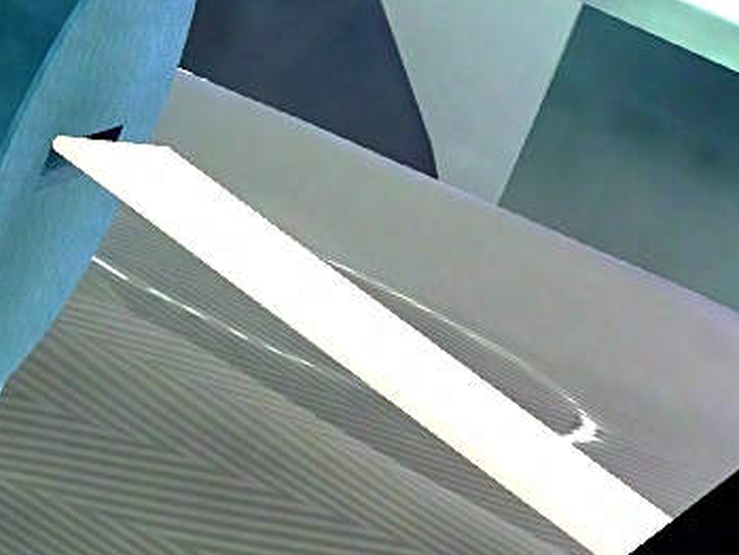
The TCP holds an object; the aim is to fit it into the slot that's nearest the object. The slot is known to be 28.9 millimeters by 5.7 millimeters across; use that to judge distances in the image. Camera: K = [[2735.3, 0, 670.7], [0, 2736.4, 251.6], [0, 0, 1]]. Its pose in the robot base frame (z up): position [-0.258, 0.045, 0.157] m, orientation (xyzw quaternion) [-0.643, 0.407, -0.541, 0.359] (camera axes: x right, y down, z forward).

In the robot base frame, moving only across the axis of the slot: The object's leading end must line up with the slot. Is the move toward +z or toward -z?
-z
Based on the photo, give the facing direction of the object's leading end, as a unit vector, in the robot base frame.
[0.26, 0.95, 0.14]
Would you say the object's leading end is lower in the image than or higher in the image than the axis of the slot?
Higher
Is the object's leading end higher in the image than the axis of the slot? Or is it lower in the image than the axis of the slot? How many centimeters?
Higher, 0.26 cm
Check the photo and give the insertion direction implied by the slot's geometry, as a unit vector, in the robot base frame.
[0.00, 1.00, 0.00]
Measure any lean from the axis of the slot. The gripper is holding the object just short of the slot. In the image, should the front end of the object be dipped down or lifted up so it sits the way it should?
down
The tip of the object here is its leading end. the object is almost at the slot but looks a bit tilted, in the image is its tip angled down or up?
its tip is angled up.
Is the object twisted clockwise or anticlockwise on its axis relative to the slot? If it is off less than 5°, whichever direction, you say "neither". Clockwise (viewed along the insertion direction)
neither
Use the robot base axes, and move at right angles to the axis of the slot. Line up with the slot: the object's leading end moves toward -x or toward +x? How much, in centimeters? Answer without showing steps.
+x, 0.38 cm
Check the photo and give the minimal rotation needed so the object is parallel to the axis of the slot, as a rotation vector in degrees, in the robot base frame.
[-8, 0, 15]
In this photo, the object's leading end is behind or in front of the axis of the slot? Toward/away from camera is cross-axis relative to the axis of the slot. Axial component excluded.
In front
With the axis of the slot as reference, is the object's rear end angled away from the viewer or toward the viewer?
Toward
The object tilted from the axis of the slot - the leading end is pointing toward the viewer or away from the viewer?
Away
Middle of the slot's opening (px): (80, 157)
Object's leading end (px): (110, 146)
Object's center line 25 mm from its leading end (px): (274, 267)
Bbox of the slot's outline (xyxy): [32, 124, 124, 193]
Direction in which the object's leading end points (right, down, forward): [-0.79, -0.56, 0.26]
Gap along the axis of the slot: 0.36 cm
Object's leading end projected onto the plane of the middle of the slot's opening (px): (81, 133)
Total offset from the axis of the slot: 0.52 cm
